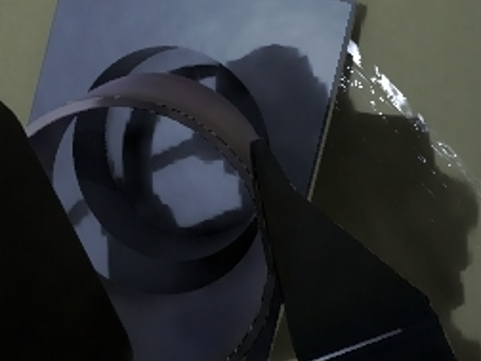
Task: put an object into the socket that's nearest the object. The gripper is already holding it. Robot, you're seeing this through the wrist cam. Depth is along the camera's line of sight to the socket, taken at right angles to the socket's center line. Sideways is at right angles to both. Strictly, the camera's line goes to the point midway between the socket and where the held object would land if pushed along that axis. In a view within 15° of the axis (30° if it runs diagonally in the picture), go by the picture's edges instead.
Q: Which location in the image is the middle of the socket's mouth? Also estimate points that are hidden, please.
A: [164, 151]
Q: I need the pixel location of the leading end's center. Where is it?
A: [155, 187]
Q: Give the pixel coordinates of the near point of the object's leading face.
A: [255, 131]
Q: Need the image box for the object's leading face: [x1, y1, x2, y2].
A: [46, 72, 272, 301]
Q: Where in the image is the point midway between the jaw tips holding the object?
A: [137, 211]
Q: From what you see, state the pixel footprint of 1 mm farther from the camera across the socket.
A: 2.4
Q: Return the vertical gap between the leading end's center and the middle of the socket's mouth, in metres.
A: 0.018 m
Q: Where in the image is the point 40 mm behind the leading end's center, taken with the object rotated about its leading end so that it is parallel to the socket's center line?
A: [102, 221]
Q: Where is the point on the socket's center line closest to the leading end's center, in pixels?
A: [146, 160]
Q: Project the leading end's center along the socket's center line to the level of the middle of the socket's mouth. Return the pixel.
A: [173, 176]
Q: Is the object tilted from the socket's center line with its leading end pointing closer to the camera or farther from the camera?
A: farther
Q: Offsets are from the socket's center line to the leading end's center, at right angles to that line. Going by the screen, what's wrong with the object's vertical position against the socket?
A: It's low
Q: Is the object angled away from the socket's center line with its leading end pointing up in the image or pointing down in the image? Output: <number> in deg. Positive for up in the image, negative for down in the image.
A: 10
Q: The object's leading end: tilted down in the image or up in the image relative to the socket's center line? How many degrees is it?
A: up, 10°
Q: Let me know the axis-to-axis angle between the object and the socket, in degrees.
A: 12°
